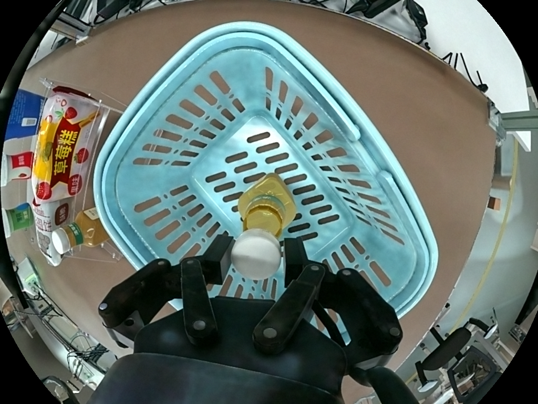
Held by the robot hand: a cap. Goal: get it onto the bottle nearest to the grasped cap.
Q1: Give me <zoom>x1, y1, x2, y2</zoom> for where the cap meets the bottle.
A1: <zoom>210, 170, 330, 290</zoom>
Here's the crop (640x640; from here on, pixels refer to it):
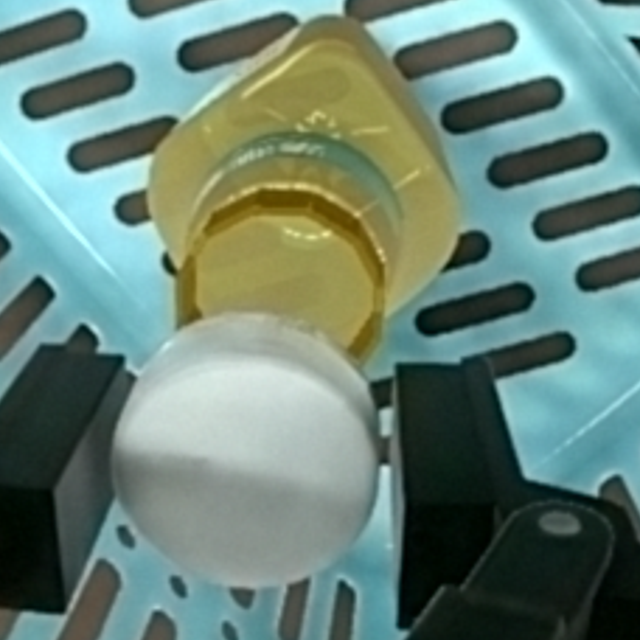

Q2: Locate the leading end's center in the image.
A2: (254, 428)

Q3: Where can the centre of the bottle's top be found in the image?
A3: (278, 308)

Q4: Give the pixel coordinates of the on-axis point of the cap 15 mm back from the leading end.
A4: (244, 474)

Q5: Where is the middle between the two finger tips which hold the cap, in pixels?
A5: (261, 402)

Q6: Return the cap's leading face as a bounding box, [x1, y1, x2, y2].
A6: [129, 310, 381, 535]

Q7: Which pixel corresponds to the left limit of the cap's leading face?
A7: (131, 398)

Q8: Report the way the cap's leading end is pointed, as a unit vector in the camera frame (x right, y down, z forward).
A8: [0.04, -0.21, 0.98]

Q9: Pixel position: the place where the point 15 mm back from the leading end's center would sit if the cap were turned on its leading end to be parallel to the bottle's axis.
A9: (243, 473)

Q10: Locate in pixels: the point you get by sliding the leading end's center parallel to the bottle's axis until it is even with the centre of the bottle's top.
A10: (257, 414)

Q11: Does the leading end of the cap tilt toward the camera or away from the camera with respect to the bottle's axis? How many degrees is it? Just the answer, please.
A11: 0 degrees

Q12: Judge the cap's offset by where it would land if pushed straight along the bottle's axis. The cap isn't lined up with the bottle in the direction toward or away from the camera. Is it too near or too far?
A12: Too far

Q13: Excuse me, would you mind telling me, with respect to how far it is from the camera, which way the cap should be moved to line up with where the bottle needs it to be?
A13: Nearer the camera
